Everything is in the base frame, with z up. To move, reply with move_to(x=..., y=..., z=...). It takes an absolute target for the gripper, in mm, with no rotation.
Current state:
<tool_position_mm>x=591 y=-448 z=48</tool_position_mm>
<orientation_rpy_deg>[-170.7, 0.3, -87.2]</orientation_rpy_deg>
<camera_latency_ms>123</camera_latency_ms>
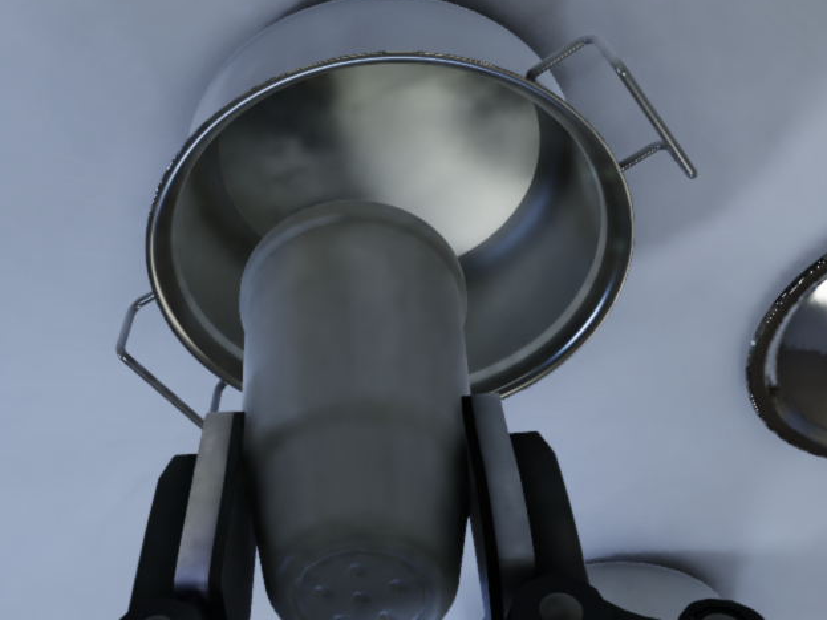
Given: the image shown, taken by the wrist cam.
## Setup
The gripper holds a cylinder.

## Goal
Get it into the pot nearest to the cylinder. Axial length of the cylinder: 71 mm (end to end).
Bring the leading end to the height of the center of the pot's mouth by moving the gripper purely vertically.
move_to(x=591, y=-448, z=44)
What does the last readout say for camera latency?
123 ms
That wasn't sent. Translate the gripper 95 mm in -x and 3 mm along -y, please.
move_to(x=496, y=-451, z=48)
